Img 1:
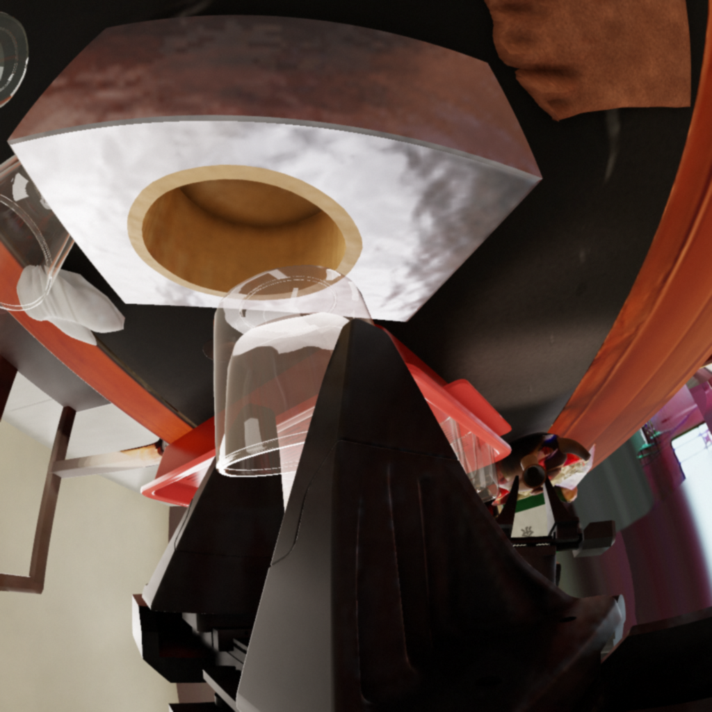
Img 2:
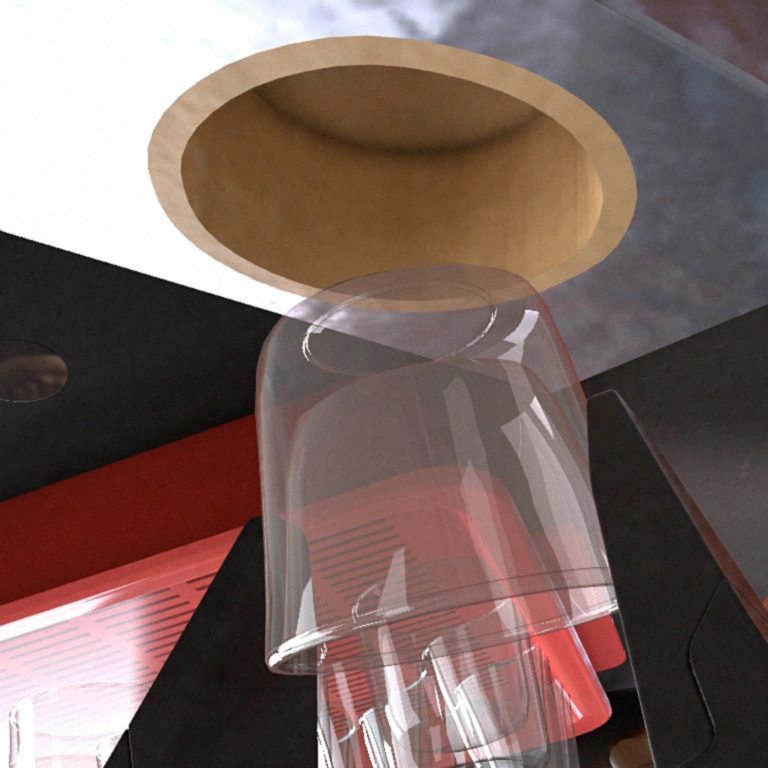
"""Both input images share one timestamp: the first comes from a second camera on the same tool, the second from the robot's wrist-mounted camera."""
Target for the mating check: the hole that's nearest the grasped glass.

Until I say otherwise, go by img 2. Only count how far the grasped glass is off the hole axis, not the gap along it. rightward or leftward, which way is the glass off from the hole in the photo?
rightward
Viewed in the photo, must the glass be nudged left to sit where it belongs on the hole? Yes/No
Yes
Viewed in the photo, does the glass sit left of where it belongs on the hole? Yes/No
No
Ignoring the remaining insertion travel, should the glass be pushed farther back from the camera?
No.
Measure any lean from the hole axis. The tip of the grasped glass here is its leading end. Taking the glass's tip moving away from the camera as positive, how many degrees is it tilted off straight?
2°
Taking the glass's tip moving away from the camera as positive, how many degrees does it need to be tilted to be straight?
-2°
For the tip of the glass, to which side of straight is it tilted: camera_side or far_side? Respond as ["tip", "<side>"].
["tip", "far_side"]
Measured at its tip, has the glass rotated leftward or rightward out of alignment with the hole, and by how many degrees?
Leftward, 14°
